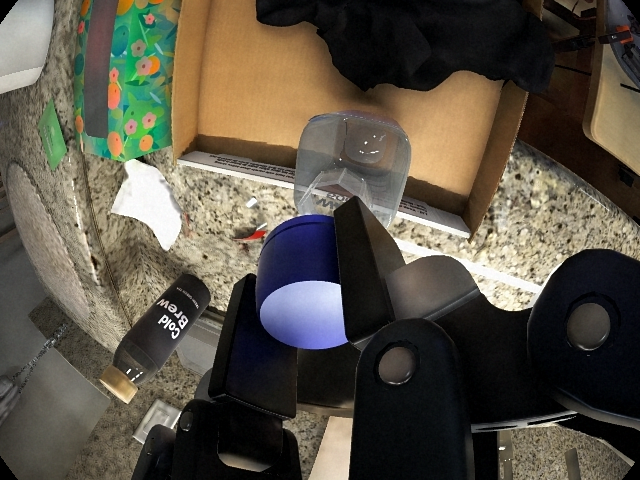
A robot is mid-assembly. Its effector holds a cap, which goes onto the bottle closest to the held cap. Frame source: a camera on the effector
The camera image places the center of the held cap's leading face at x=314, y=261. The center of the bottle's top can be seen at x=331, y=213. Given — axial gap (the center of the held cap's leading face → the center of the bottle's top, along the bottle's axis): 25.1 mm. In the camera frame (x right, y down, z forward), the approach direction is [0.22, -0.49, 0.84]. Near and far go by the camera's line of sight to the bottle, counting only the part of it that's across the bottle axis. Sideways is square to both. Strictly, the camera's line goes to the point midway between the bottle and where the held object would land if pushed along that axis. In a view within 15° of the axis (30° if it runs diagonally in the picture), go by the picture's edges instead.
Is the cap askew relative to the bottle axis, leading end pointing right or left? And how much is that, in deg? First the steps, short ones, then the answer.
Leading end at x=314, y=261
20 mm back along its center line: x=314, y=315
If it were straight, that would be at x=293, y=309
The difference has a component of 21.0 px right
At about 4.34 px/mm, that's 21.0 / 4.34 = 4.8 mm
Its tail end leans asin(4.8 / 20) = 14° that way, so its leading end points left
Answer: Left, 14 degrees
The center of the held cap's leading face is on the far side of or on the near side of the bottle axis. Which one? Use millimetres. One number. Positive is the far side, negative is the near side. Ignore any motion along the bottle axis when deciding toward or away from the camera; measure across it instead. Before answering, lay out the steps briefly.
Leading end at x=314, y=261, bottle at x=331, y=213
Gap along the axis ≈ 25.1 mm
Pushed straight on, it lands at x=331, y=222
Its miss has a component of 8.6 px to the far side
Scale that way ≈ 2.44 px/mm
Offset = 8.6 / 2.44 = 3.5 mm
Answer: 3.5
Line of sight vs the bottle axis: 27 degrees
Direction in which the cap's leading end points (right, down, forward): [-0.01, -0.57, 0.82]
